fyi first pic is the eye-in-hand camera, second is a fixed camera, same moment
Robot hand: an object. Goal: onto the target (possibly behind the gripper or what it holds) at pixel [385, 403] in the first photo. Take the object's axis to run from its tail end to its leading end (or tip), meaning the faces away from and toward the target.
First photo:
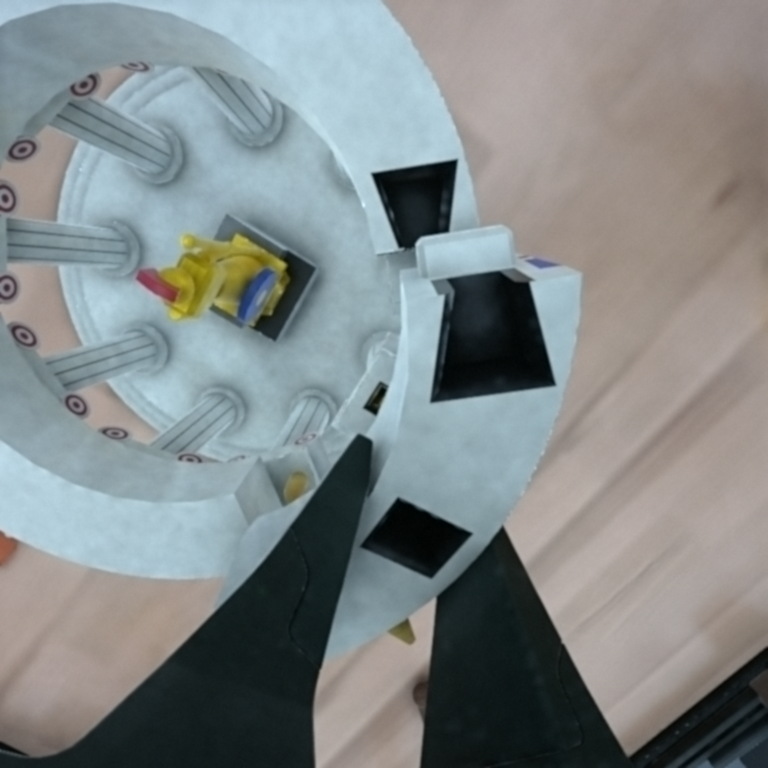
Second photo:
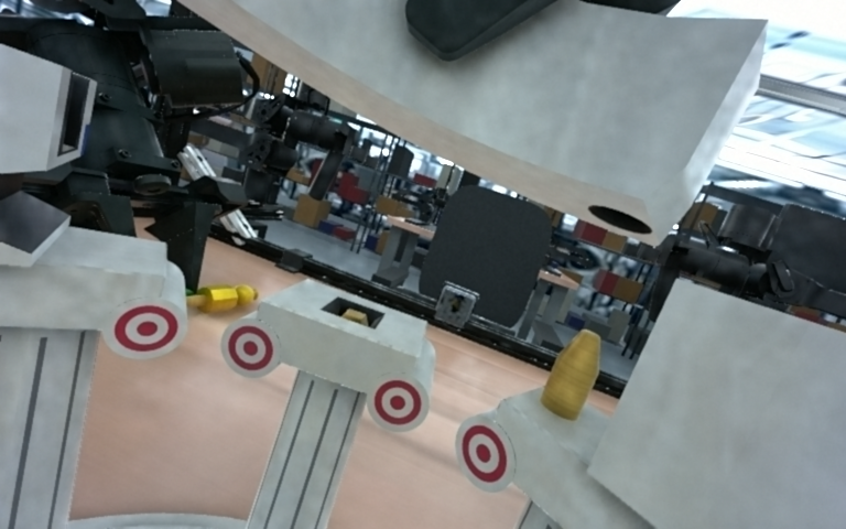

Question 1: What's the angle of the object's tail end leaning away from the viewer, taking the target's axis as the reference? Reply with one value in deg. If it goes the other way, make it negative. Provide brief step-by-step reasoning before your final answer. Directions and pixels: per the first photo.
Leading end at [385, 442]
20 mm back along its center line: [385, 492]
If it were straight, that would be at [385, 478]
The difference has a component of 14.1 px away from the viewer
At about 4.18 px/mm, that's 14.1 / 4.18 = 3.4 mm
Its tail end leans asin(3.4 / 20) = 10° that way, so its leading end points toward the viewer
Answer: 10
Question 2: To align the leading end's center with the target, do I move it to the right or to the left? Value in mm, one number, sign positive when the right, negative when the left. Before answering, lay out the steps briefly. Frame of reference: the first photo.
Leading end at [385, 442], target at [385, 403]
Gap along the axis ≈ 41.3 mm
Pushed straight on, it lands at [385, 397]
Its miss has a component of 0.1 px to the right
Scale that way ≈ 2.82 px/mm
Offset = 0.1 / 2.82 = 0.0 mm
Answer: 0.0
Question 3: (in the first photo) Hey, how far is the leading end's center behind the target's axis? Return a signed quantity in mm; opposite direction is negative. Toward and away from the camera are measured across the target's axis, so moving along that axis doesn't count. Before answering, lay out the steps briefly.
The first photo: leading end at [385, 442], target at [385, 403]
The second photo: leading end at [407, 117], target at [355, 311]
Let g be the gap along the axis, d the offset away from the first photo's camera, and s the offset to the right in the first photo
s ≈ 0.0 mm
In the first photo it looks 10.4 mm out along the axis: 0.3 g + 0.95 d = 10.4
In the second photo it looks 38.7 mm out along the axis: 0.94 g + 0.12 d + 0.31 s = 38.7
Solving: g = 41.4 mm, d = -2.1 mm
Answer: -2.1
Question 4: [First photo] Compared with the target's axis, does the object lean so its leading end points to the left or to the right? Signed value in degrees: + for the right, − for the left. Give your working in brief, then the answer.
Leading end at [385, 442]
20 mm back along its center line: [385, 492]
If it were straight, that would be at [385, 478]
The difference has a component of 0.7 px to the right
At about 4.61 px/mm, that's 0.7 / 4.61 = 0.2 mm
Its tail end leans asin(0.2 / 20) = 1° that way, so its leading end points to the left
Answer: -1
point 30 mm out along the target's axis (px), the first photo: [385, 434]
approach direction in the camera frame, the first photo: [0.00, -0.26, 0.97]
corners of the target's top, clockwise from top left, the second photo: [257, 298], [305, 277], [429, 321], [421, 357]
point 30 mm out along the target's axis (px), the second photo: [398, 176]
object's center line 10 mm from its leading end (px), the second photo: [430, 70]
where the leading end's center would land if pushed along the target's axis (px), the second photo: [346, 310]
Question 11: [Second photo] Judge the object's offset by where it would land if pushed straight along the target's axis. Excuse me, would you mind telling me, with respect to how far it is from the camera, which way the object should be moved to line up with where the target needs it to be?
Farther from the camera
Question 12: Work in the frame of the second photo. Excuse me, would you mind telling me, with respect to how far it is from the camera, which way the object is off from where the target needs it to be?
Too near the camera
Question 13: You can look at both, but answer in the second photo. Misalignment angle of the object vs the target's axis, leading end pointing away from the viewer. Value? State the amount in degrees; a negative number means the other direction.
-4
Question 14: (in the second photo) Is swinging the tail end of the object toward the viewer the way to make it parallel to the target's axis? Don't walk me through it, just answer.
yes
